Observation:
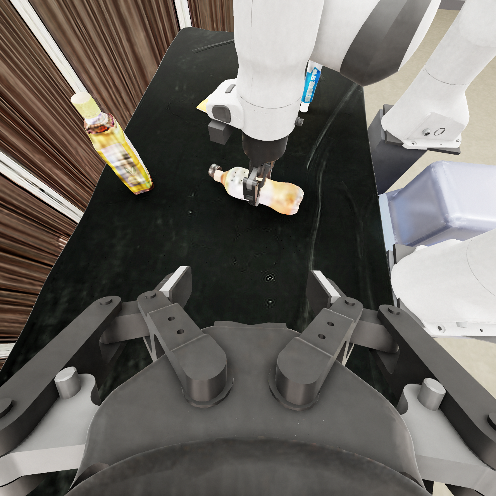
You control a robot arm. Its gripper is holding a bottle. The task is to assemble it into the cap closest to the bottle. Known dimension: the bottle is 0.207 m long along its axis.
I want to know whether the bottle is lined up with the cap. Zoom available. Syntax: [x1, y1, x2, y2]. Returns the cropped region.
[180, 120, 280, 220]
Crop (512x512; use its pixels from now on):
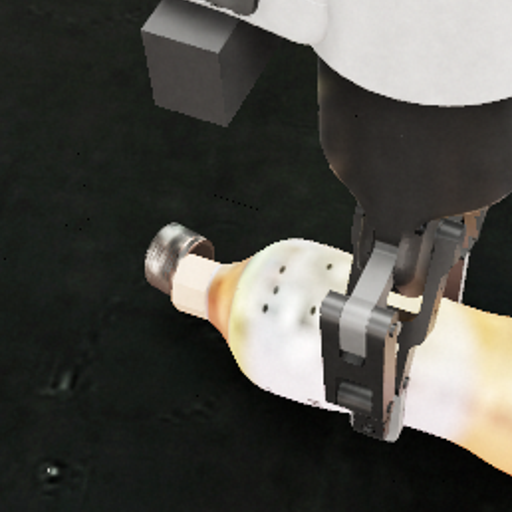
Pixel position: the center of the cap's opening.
[195, 271]
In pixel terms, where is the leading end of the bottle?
[183, 281]
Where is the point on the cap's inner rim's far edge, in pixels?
[207, 278]
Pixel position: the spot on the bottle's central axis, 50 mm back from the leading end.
[283, 315]
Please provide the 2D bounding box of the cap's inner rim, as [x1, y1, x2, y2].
[178, 244, 212, 298]
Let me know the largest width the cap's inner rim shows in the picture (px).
57 px
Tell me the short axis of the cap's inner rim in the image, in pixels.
27 px
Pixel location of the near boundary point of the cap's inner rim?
[183, 264]
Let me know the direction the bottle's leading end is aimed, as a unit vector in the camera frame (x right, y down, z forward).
[-0.92, -0.36, 0.13]
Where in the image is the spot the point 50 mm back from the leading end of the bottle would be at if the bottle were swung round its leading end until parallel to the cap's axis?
[272, 331]
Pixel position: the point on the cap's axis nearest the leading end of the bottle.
[203, 276]
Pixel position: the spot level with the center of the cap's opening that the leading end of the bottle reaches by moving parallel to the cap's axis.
[175, 277]
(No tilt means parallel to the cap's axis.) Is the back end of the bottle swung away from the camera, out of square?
Yes
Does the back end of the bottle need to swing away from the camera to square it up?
No
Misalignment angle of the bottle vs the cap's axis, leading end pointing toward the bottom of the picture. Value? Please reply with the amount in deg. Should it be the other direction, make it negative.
10
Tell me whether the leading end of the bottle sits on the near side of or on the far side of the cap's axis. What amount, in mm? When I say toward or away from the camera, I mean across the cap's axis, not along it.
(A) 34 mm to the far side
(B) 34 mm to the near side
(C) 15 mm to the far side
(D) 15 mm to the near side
D
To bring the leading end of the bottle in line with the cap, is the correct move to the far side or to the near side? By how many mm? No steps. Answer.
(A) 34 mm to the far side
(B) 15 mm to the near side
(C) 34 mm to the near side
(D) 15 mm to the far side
D
